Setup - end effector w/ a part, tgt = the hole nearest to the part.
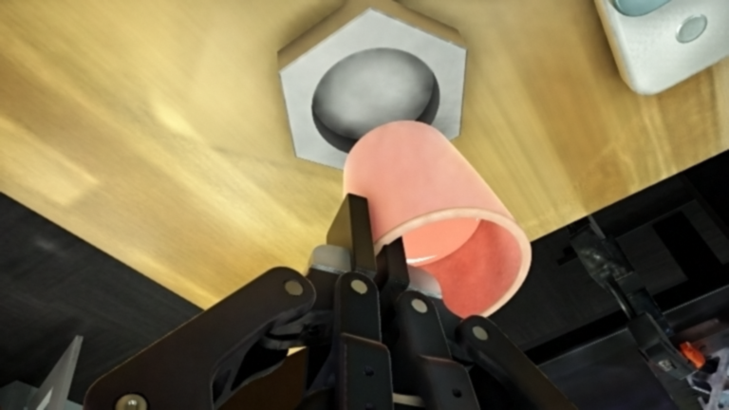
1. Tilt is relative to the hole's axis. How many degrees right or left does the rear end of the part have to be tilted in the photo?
4° left.

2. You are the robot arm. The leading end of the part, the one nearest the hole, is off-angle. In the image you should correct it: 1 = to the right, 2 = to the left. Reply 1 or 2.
1

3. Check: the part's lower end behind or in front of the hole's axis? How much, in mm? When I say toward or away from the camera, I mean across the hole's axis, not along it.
20 mm behind

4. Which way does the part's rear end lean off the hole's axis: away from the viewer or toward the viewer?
Toward

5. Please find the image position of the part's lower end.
[397, 166]

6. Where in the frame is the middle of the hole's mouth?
[376, 106]

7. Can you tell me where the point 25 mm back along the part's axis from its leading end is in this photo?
[411, 203]

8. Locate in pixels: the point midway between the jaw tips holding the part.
[359, 224]

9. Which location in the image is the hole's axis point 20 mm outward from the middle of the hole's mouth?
[383, 135]

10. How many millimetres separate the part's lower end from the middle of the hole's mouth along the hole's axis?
17 mm

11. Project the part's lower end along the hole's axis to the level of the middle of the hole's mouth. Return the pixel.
[390, 141]
